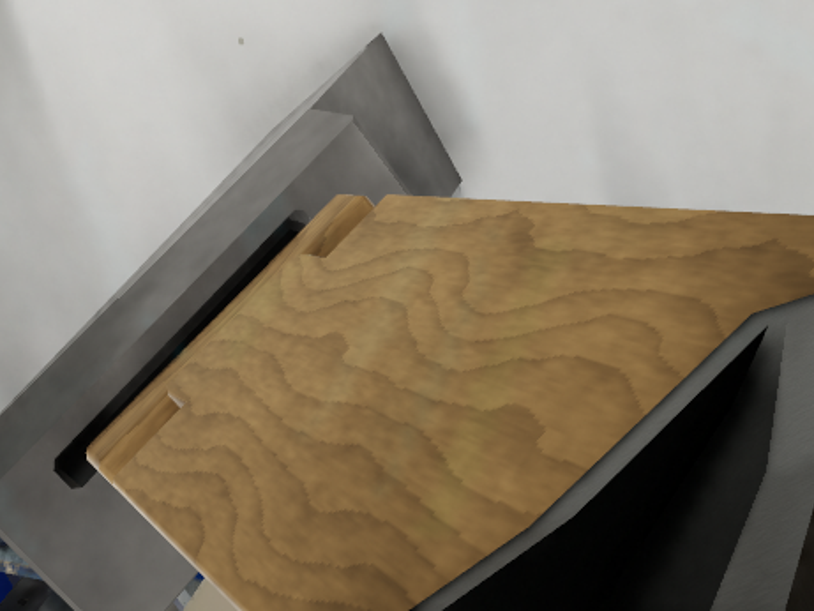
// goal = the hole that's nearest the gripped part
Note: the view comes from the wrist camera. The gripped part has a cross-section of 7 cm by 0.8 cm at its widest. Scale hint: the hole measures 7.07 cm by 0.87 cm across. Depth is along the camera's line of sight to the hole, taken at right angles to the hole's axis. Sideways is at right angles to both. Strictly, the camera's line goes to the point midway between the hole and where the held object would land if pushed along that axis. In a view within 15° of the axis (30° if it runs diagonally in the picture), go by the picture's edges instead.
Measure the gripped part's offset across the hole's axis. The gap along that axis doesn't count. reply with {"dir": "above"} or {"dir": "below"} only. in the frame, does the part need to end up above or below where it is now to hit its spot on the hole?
{"dir": "below"}
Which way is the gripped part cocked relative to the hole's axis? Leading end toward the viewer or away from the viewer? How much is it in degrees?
11.4° away
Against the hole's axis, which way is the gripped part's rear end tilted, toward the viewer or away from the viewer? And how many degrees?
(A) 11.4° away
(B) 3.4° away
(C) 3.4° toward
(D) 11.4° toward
D
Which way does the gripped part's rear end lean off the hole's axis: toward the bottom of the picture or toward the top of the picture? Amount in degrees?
1.4° up
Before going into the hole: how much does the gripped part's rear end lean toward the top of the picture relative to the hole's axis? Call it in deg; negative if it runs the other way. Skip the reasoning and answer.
1.4
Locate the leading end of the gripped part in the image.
(230, 327)
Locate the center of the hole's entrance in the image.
(194, 341)
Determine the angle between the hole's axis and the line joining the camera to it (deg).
28.2
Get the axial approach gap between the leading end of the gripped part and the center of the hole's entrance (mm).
14.4
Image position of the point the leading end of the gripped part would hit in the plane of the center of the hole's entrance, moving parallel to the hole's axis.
(199, 312)
